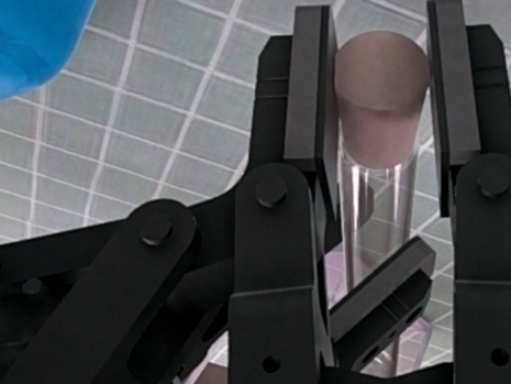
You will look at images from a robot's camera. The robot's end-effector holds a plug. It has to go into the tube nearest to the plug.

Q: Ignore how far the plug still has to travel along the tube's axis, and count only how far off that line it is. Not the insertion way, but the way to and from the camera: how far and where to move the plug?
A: 3 mm farther from the camera
